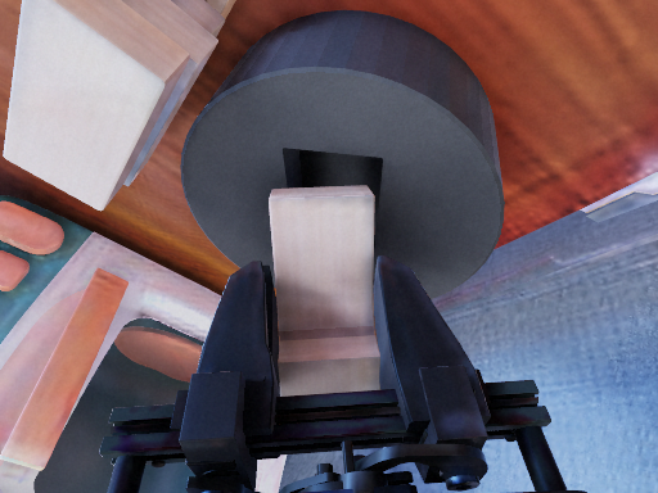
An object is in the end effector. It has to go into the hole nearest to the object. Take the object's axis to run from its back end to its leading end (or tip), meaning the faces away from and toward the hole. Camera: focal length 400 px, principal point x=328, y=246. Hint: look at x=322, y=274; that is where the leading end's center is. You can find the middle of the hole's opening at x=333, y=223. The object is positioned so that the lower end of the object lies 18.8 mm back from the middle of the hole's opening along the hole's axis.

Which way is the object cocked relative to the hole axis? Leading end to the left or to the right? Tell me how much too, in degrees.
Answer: left, 9°
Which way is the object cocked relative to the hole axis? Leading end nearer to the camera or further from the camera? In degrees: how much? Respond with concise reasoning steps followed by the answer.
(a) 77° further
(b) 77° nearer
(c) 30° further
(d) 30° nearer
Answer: If it were straight, the object would be seen about 55° from end-on
It's seen about 25° from end-on
Its back end leans 55 - 25 = 30° nearer to the camera, so its leading end points further from the camera
Final answer: c
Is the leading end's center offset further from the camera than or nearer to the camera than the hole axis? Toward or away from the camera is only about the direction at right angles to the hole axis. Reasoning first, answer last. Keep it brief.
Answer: Leading end at x=322, y=274, hole at x=333, y=223
Gap along the axis ≈ 18.8 mm
Pushed straight in, it lands at x=333, y=233
Its miss has a component of 9.6 px further from the camera
Scale that way ≈ 1.86 px/mm
Offset = 9.6 / 1.86 = 5.2 mm
Final answer: further
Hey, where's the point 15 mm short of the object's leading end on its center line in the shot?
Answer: x=325, y=295
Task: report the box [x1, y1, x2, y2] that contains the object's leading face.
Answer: [271, 184, 367, 352]
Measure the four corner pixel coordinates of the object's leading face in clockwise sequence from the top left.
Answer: x=271, y=188, x=367, y=184, x=366, y=347, x=284, y=352
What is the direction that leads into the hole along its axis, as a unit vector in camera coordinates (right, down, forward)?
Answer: [0.19, -0.75, 0.64]
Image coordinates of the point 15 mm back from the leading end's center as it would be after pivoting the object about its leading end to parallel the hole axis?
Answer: x=313, y=312
